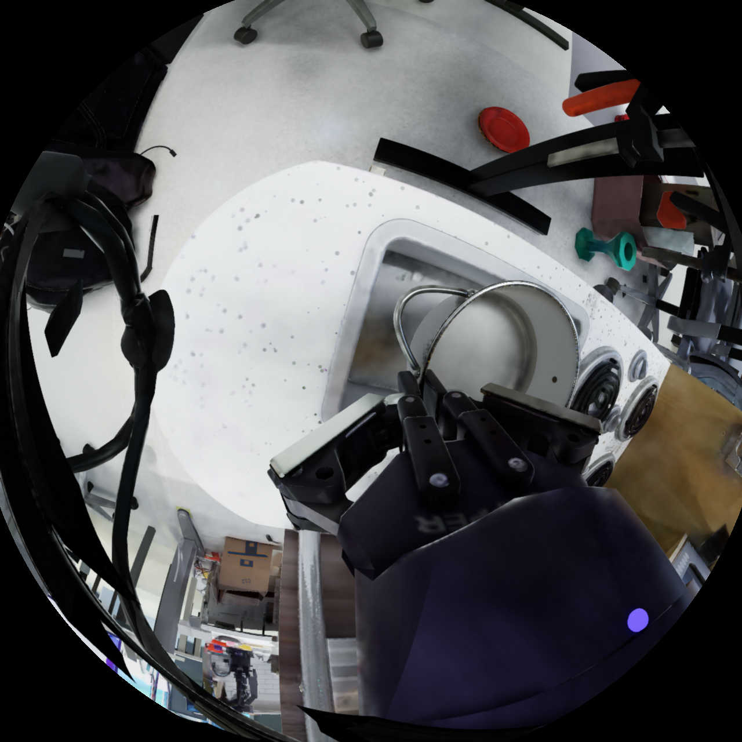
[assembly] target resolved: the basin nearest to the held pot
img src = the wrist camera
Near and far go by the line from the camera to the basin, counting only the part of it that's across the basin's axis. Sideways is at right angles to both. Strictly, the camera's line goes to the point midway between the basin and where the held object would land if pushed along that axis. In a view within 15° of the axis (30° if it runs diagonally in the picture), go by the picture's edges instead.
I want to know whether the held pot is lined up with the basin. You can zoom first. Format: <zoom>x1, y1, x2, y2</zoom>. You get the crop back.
<zoom>220, 70, 660, 510</zoom>
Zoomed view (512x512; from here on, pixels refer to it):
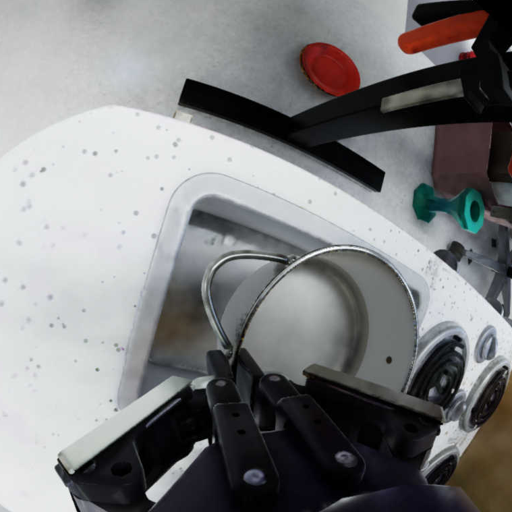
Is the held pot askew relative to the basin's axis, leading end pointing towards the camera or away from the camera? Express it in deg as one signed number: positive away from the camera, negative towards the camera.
6
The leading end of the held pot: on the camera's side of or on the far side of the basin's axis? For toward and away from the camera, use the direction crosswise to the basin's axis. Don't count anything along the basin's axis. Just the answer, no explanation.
camera's side
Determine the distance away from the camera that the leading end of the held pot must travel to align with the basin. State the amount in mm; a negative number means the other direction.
20.2
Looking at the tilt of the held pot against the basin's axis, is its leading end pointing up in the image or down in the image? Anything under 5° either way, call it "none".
down
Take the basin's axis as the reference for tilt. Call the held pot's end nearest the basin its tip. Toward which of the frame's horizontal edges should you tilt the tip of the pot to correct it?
Toward the top edge
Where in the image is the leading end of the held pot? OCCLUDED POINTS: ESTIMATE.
(292, 337)
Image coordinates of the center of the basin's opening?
(304, 347)
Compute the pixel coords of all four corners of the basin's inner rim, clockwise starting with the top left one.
(197, 188), (424, 295), (351, 438), (131, 412)
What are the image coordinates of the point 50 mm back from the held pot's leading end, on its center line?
(331, 360)
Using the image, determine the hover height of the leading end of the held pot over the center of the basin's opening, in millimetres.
7.7 mm
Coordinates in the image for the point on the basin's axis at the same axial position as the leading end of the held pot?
(309, 352)
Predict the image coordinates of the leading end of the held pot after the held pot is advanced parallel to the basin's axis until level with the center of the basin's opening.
(288, 333)
